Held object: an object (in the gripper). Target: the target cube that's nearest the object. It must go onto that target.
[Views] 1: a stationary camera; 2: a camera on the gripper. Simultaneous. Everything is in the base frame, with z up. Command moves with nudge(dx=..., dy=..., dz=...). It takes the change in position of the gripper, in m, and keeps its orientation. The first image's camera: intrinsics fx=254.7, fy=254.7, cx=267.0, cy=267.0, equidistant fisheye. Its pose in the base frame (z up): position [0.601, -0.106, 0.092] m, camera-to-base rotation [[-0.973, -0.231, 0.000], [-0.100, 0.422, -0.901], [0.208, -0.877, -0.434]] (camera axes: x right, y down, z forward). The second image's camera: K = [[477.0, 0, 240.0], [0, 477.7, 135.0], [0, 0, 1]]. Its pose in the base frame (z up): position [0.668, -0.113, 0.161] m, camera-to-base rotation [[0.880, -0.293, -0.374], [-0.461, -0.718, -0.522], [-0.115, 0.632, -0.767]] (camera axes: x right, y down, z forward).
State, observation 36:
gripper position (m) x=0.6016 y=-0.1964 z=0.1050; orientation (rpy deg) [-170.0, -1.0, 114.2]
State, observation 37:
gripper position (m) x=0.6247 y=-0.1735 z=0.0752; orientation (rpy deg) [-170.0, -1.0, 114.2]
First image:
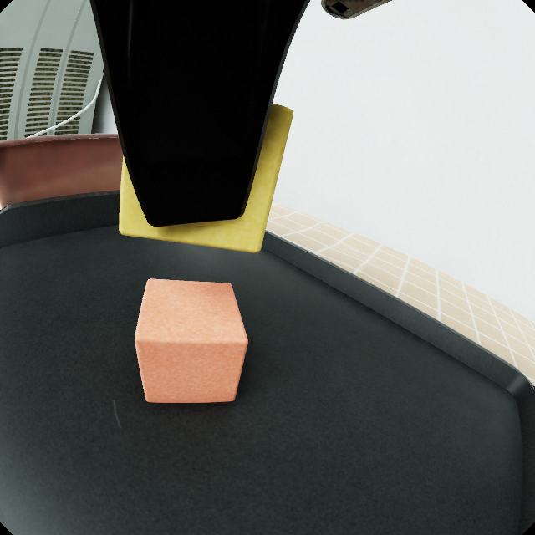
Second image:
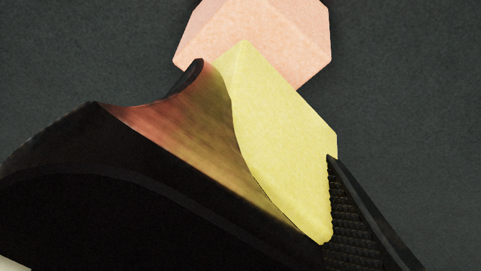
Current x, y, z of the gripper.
x=0.6247 y=-0.1735 z=0.0752
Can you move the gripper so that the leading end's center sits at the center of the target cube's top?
nudge(dx=-0.0007, dy=0.0001, dz=-0.0291)
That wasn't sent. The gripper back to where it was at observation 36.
nudge(dx=-0.0231, dy=-0.0229, dz=0.0298)
